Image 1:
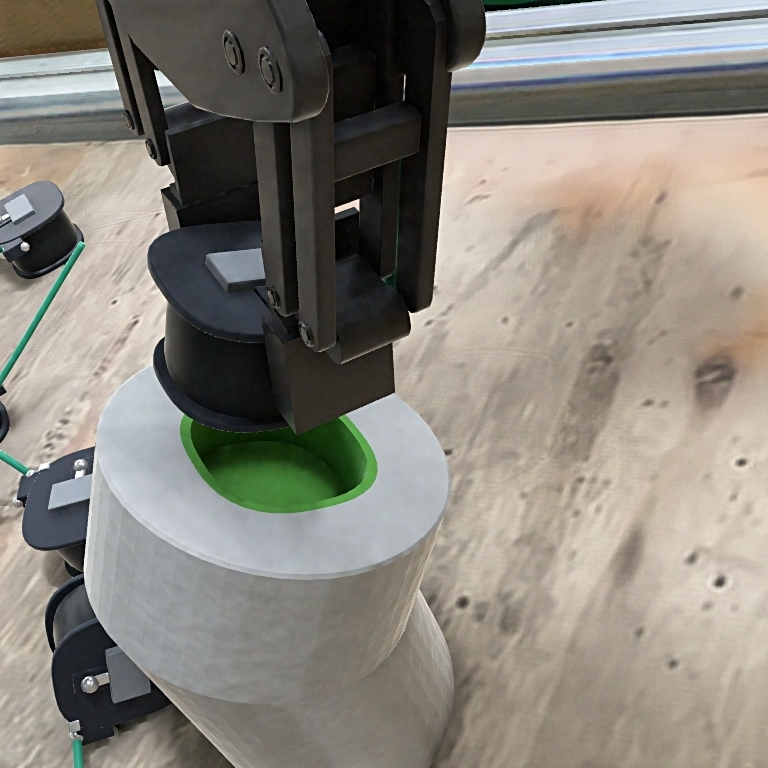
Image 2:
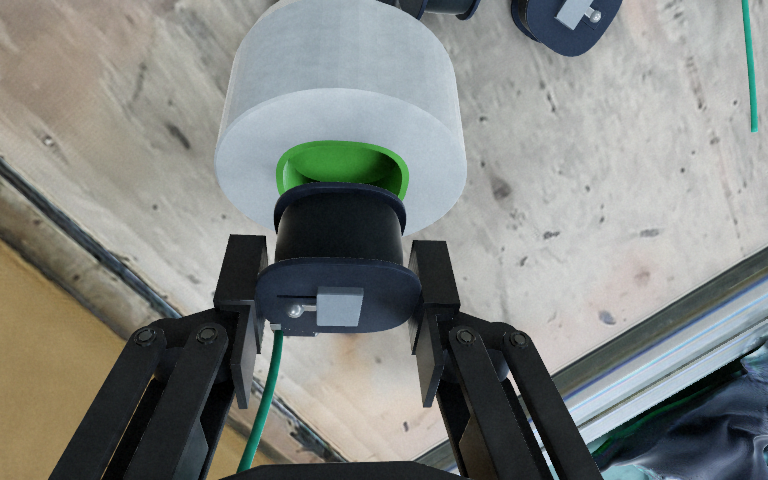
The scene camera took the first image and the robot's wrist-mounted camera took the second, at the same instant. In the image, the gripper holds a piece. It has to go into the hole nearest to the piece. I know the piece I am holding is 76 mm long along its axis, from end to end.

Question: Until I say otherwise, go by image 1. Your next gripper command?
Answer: Shift the piece 9 mm right and 6 mm away from the camera. Then push it straight in.
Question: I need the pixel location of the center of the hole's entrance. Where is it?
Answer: [279, 445]
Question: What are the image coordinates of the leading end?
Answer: [245, 376]
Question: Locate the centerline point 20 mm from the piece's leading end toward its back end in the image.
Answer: [260, 280]
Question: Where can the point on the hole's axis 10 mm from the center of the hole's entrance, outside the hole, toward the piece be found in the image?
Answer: [288, 405]
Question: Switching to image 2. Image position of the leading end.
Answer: [340, 222]
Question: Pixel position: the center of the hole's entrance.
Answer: [342, 185]
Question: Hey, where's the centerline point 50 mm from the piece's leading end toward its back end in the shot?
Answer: [334, 443]
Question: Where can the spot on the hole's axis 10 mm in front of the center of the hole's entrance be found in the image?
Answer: [341, 215]
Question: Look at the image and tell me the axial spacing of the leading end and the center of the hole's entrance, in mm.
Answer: 19 mm
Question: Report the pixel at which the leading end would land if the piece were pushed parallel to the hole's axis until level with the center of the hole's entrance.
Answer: [342, 160]
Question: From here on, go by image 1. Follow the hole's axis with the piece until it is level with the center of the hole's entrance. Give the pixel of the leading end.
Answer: [230, 456]
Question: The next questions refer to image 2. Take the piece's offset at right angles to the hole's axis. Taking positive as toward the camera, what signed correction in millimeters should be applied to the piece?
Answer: -11 mm
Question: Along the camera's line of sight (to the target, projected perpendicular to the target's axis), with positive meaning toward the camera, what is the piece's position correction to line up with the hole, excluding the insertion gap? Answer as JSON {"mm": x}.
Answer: {"mm": -11}
